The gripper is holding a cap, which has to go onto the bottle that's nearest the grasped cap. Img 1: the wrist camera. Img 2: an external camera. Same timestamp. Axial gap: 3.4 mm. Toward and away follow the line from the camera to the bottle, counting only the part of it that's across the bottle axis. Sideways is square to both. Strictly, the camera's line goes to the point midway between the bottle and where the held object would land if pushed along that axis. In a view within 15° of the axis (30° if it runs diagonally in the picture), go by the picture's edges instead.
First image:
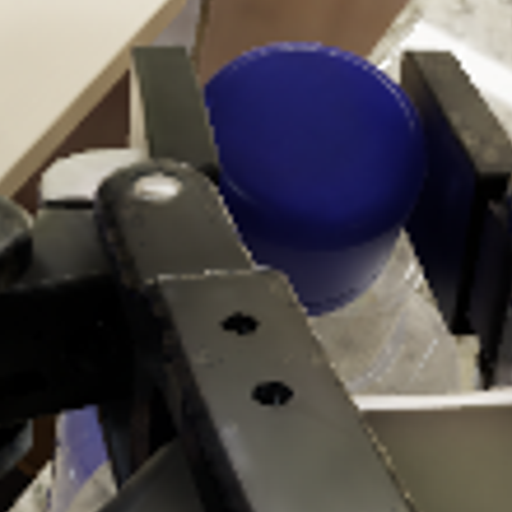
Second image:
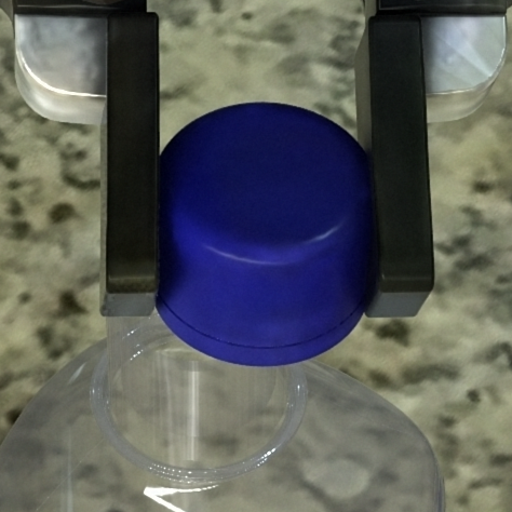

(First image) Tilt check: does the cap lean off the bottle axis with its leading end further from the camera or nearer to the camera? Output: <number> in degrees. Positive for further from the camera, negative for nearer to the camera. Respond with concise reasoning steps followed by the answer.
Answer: If it were straight, the cap would be seen about 34° from end-on
It's seen about 32° from end-on
Its top leans 34 - 32 = 2° nearer to the camera, so its leading end points further from the camera
=> 2
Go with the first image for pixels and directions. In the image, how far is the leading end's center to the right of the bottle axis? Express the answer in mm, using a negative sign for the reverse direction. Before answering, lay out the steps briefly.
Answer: Leading end at x=285, y=220, bottle at x=340, y=237
Gap along the axis ≈ 3.4 mm
Pushed straight on, it lands at x=280, y=233
Its miss has a component of 57.4 px to the left
Scale that way ≈ 7.24 px/mm
Offset = 57.4 / 7.24 = 7.9 mm
=> -7.9
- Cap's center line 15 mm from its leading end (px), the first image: x=303, y=160
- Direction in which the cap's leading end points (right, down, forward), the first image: [-0.03, 0.64, 0.77]
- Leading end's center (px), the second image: x=259, y=283
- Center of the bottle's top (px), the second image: x=197, y=298
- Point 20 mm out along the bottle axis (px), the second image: x=198, y=203
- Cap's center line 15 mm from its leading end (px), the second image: x=263, y=209
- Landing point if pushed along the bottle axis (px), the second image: x=259, y=299
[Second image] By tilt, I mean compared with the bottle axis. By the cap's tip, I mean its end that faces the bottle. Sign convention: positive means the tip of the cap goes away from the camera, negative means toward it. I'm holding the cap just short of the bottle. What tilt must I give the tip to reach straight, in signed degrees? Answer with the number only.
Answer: 2
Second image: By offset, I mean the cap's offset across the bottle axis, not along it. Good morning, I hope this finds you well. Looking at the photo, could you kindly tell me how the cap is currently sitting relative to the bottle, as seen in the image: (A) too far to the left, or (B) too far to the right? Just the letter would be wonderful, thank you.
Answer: B
